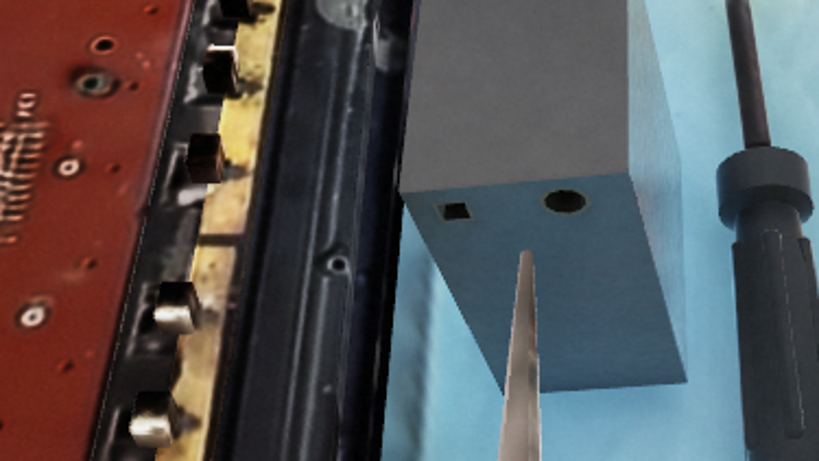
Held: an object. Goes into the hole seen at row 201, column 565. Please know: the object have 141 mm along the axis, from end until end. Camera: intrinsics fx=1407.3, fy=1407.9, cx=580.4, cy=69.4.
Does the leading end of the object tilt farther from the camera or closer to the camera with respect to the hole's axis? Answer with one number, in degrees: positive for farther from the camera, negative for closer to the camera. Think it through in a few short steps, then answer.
Leading end at (527,254)
30 mm back along its center line: (521,409)
If it were straight, that would be at (518,432)
The difference has a component of 18.7 px closer to the camera
At about 2.99 px/mm, that's 18.7 / 2.99 = 6.3 mm
Its back end leans asin(6.3 / 30) = 12° that way, so its leading end points farther from the camera
=> 12
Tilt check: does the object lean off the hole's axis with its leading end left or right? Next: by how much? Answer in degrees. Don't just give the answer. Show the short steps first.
Leading end at (527,254)
30 mm back along its center line: (521,409)
If it were straight, that would be at (518,432)
The difference has a component of 2.3 px right
At about 6.98 px/mm, that's 2.3 / 6.98 = 0.3 mm
Its back end leans asin(0.3 / 30) = 1° that way, so its leading end points left
=> left, 1°
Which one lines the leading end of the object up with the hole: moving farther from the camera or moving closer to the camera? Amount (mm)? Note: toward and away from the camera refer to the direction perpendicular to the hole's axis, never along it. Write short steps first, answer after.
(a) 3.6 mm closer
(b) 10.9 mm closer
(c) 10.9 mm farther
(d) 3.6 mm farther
Leading end at (527,254), hole at (565,201)
Gap along the axis ≈ 12.5 mm
Pushed straight in, it lands at (530,188)
Its miss has a component of 12.2 px closer to the camera
Scale that way ≈ 3.37 px/mm
Offset = 12.2 / 3.37 = 3.6 mm
=> d
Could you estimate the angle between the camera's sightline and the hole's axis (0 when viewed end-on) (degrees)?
57°
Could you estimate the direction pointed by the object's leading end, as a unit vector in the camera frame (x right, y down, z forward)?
[0.00, -0.63, 0.77]
